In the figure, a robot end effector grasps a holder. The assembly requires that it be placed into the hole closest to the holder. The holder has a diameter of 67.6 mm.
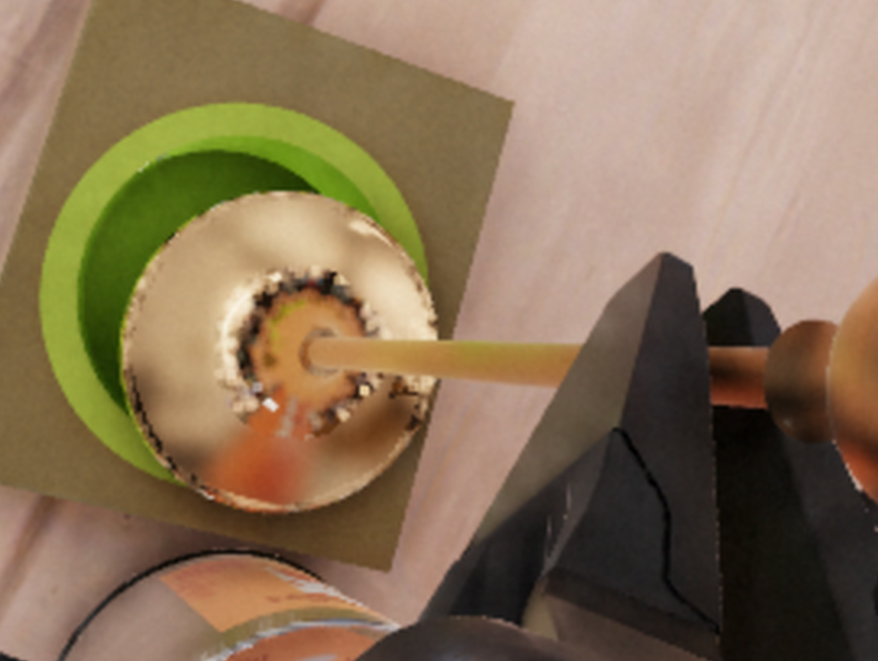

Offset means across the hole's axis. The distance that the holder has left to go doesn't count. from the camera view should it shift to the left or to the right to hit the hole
to the left
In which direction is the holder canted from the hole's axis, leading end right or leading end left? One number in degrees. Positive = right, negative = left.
0
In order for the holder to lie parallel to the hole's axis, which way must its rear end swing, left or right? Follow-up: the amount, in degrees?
0°
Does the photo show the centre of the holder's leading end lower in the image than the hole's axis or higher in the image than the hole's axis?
lower
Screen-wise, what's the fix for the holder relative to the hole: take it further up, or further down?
Take it further up on the screen.
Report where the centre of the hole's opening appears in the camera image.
(245, 295)
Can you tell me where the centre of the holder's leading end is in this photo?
(282, 350)
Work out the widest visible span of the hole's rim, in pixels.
324 px
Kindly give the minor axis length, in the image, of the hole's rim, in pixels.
320 px
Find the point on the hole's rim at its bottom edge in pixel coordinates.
(241, 458)
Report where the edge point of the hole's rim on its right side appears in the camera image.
(399, 297)
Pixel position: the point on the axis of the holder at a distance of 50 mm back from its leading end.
(351, 354)
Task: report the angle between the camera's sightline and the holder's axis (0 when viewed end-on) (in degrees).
14°
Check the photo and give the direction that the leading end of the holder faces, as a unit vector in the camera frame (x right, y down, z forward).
[-0.42, 0.08, 0.90]
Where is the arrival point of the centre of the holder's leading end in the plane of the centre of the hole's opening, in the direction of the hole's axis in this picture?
(280, 349)
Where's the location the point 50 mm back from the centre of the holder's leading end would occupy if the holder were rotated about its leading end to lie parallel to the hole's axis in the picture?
(349, 351)
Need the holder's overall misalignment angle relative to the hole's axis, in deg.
1°
